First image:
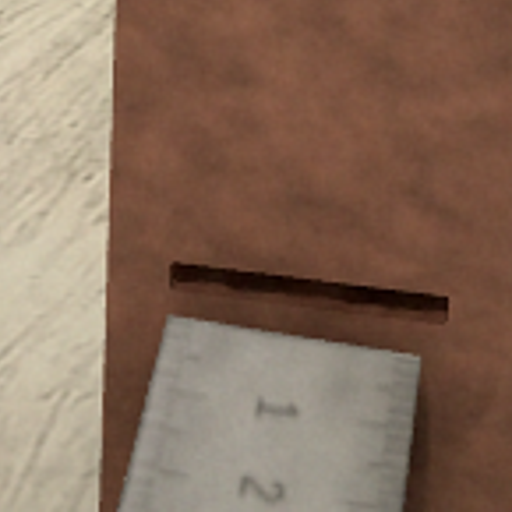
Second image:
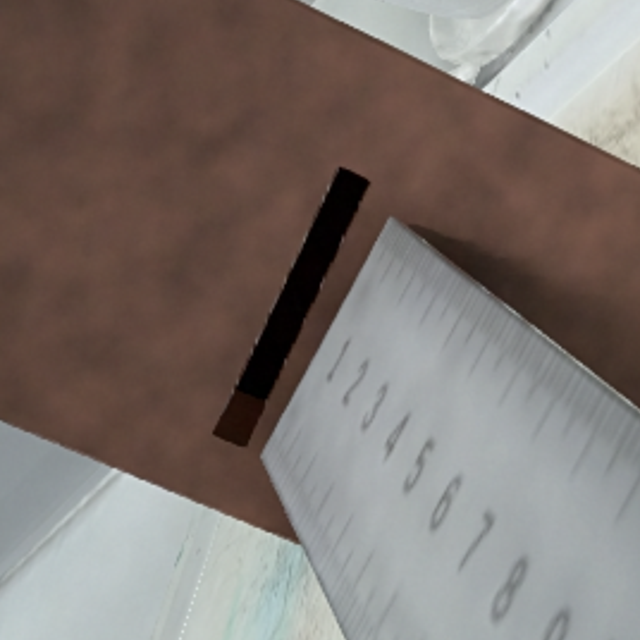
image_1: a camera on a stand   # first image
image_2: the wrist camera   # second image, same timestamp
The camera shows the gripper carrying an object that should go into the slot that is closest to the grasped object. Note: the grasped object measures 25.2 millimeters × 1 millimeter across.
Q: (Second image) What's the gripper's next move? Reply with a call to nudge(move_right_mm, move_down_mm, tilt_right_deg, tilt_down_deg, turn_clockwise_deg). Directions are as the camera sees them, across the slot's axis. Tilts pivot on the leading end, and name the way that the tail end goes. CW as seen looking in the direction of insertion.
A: nudge(-3.3, -2.7, -9, -4, -3)
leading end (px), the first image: (293, 338)
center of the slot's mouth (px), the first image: (308, 293)
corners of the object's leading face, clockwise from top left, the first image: (169, 314), (420, 355), (419, 362), (168, 321)
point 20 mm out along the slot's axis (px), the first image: (279, 413)
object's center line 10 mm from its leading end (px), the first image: (279, 412)
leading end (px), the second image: (329, 338)
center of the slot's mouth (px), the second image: (291, 307)
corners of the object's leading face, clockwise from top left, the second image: (389, 216), (399, 222), (270, 460), (260, 455)
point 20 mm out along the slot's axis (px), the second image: (279, 333)
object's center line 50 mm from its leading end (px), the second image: (426, 466)
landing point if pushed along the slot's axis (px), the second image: (330, 336)
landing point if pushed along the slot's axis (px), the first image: (296, 328)
